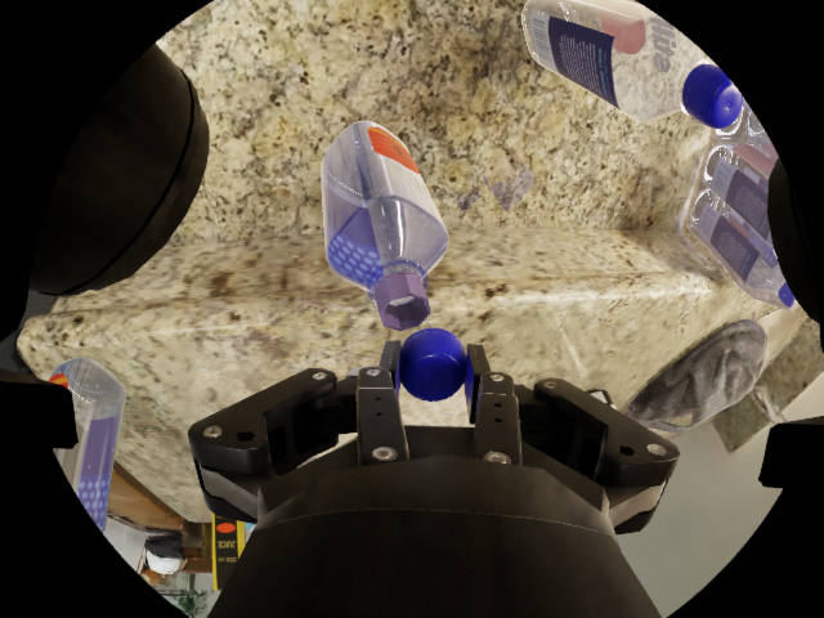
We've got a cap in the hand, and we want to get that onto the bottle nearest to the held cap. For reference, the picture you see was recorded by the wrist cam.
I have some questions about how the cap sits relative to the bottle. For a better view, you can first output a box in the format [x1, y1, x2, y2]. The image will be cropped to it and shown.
[340, 290, 480, 430]
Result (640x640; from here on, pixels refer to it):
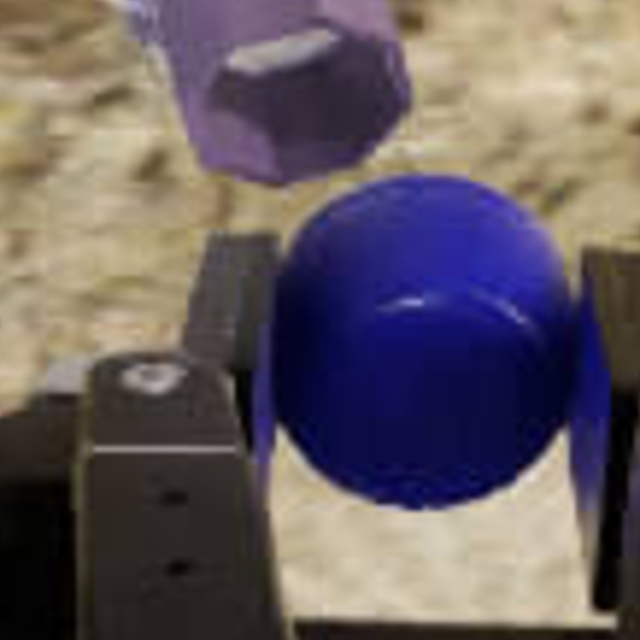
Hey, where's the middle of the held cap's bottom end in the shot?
(421, 296)
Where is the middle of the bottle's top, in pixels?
(298, 107)
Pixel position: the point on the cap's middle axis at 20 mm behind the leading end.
(422, 405)
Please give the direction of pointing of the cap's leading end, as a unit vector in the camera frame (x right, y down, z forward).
[0.04, -0.43, 0.90]
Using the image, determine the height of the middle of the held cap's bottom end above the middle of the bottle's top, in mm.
20.5 mm
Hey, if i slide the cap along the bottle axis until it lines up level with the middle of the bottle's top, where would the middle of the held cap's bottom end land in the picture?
(379, 153)
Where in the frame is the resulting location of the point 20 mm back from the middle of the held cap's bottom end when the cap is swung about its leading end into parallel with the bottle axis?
(468, 453)
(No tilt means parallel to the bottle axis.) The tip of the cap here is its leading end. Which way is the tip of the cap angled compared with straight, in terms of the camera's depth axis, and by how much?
Away from the camera, 24°
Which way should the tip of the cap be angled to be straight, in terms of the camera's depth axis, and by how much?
Toward the camera, 24°
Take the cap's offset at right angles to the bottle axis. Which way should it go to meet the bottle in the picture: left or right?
Left
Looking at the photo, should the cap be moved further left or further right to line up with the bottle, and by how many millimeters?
Further left, 7.2 mm
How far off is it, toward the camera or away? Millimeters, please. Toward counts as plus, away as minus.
-11.2 mm
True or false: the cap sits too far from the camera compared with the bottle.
True
